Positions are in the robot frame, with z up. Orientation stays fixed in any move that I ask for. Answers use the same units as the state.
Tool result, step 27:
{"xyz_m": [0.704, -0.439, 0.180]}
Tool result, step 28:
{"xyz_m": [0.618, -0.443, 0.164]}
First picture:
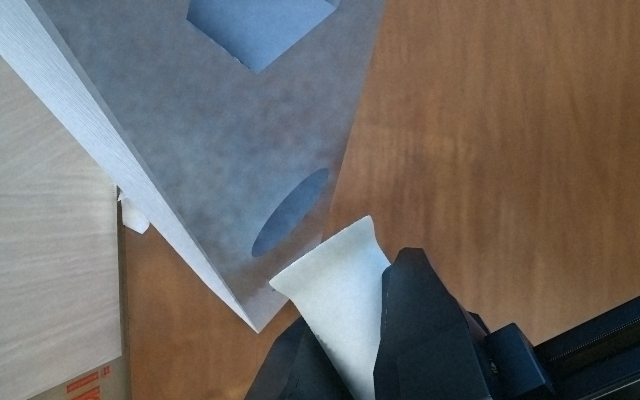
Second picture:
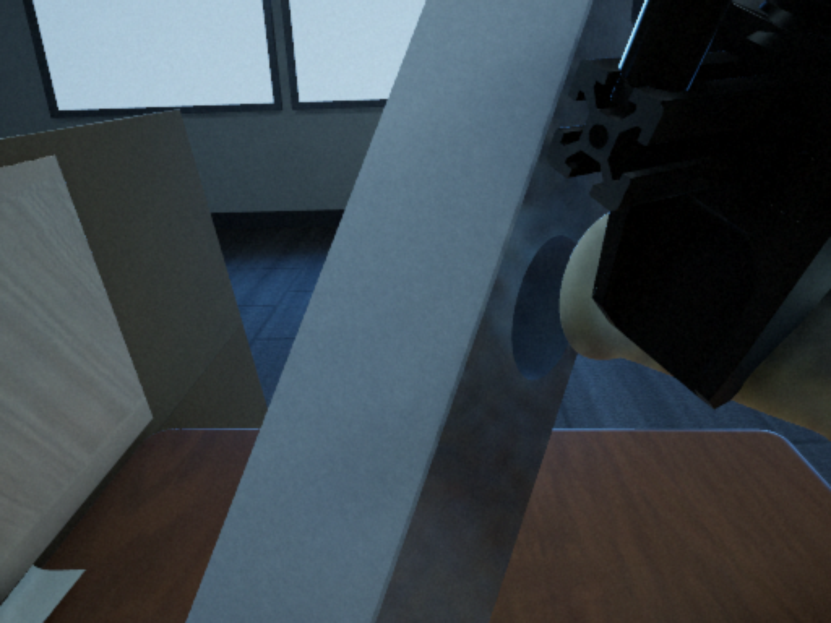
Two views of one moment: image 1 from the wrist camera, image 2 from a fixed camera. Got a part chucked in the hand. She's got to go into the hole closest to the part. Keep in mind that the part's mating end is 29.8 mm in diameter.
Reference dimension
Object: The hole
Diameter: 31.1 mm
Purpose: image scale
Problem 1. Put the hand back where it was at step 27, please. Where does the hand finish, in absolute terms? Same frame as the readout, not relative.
[0.704, -0.439, 0.180]
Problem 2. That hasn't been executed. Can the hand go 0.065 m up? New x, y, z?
[0.618, -0.443, 0.229]
